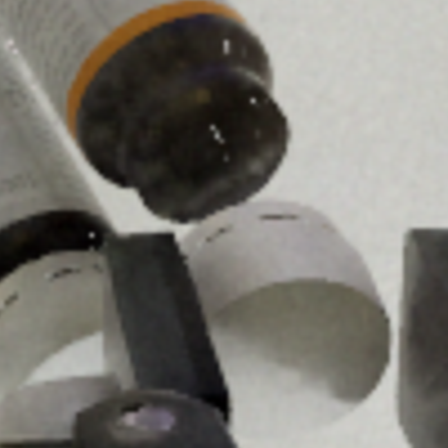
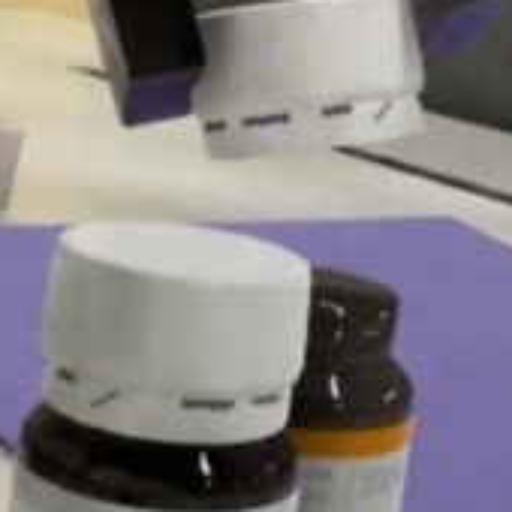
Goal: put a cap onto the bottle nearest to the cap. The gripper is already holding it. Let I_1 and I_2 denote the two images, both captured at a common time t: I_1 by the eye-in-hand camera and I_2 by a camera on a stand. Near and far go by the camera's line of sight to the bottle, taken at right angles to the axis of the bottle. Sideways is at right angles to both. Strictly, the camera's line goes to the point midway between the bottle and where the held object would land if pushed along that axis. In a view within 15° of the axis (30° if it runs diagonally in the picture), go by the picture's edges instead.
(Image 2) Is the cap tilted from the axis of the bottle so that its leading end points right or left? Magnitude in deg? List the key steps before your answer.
Leading end at (314,146)
10 mm back along its center line: (300,41)
If it were straight, that would be at (328,41)
The difference has a component of 28.1 px left
At about 10.64 px/mm, that's 28.1 / 10.64 = 2.6 mm
Its tail end leans asin(2.6 / 10) = 15° that way, so its leading end points right
So: 15 deg right
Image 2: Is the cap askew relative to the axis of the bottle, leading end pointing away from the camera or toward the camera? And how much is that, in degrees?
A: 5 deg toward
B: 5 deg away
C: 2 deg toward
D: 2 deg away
A
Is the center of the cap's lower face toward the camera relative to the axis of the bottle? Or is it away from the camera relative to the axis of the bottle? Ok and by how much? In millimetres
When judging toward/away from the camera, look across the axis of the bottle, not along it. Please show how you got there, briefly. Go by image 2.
Image 2: leading end at (314,146), bottle at (307,285)
Image 1: leading end at (255,278), bottle at (215,161)
Let g be the gap along the axis, d the offset away from image 2's camera, and s the offset to the right in image 2
s ≈ -1.1 mm
In image 2 it looks 13.2 mm out along the axis: 0.98 g + 0.21 d = 13.2
In image 1 it looks -3.5 mm across the axis (right is positive): 0.68 d + 0.74 s = -3.5
Solving: g = 14.3 mm, d = -4.0 mm
So: 4.0 mm toward
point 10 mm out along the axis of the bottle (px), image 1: (257,221)
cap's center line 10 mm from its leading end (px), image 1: (279,340)
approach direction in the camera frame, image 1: [-0.34, -0.63, 0.69]
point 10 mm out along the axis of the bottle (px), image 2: (321,186)
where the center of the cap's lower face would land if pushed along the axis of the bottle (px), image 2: (294,292)
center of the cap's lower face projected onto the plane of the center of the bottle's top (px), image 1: (195,189)
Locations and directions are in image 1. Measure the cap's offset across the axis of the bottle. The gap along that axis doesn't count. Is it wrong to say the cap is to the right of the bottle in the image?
Yes
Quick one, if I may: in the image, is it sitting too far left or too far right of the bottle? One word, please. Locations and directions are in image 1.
left
